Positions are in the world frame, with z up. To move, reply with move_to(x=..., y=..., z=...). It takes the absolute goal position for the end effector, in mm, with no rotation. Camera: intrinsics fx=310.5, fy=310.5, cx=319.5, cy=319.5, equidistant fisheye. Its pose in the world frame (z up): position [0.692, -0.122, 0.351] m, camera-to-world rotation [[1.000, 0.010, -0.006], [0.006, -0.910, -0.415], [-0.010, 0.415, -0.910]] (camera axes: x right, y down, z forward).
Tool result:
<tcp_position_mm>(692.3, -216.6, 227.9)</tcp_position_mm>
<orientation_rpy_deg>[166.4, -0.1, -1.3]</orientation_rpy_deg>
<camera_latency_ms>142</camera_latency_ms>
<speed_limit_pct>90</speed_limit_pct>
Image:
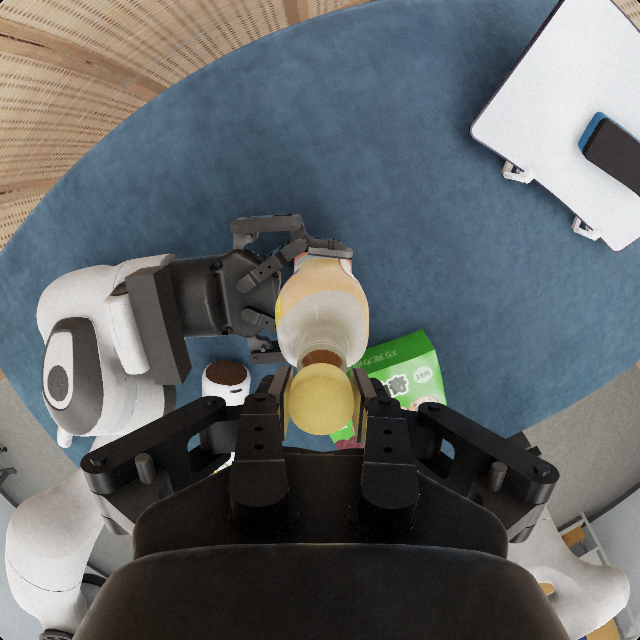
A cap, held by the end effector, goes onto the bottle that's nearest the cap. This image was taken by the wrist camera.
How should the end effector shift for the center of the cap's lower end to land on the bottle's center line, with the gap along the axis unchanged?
move_to(x=692.5, y=-207.8, z=227.9)
